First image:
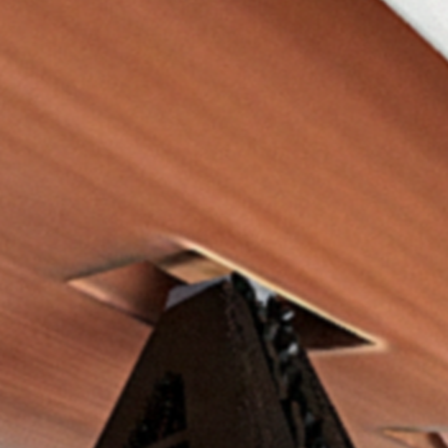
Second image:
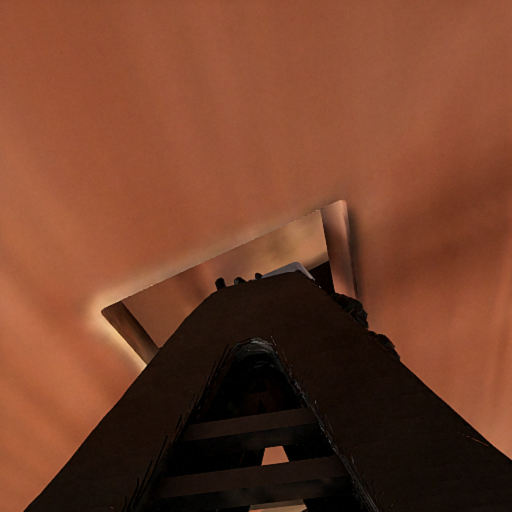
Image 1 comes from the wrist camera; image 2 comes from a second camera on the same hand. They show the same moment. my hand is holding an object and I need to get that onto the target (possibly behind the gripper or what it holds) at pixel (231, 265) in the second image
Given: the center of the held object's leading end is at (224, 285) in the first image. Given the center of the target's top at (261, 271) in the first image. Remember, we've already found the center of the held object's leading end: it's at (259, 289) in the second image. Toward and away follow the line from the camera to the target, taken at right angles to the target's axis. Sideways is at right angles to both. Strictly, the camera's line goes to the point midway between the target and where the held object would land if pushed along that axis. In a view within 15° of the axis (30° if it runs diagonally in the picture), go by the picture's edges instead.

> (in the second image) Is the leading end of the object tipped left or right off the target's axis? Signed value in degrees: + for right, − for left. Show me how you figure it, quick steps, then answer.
Leading end at (259, 289)
10 mm back along its center line: (279, 330)
If it were straight, that would be at (282, 328)
The difference has a component of 3.5 px left
At about 7.03 px/mm, that's 3.5 / 7.03 = 0.5 mm
Its tail end leans asin(0.5 / 10) = 3° that way, so its leading end points right
So: 3

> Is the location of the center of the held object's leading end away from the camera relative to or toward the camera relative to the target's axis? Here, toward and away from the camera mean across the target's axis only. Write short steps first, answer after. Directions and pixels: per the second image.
The second image: leading end at (259, 289), target at (231, 265)
The first image: leading end at (224, 285), target at (261, 271)
Let g be the gap along the axis, d the offset away from the second image's camera, and s the offset to the right in the second image
s ≈ 2.1 mm
In the second image it looks 5.6 mm out along the axis: 0.58 g + 0.81 d - 0.02 s = 5.6
In the first image it looks 3.4 mm out along the axis: 0.93 g - 0.18 d + 0.31 s = 3.4
Solving: g = 3.8 mm, d = 4.3 mm
So: Away

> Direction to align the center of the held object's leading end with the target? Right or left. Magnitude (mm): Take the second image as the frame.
Left, 2.1 mm

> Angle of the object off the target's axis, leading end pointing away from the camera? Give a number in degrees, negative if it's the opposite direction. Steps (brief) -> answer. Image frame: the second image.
If it were straight, the object would be seen about 41° from end-on
It's seen about 41° from end-on
Its tail end leans 41 - 41 = 0°
So: 0
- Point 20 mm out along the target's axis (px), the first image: (227, 400)
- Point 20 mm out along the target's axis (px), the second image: (275, 349)
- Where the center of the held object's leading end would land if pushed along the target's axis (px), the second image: (251, 276)
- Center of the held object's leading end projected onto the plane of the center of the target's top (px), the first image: (230, 262)
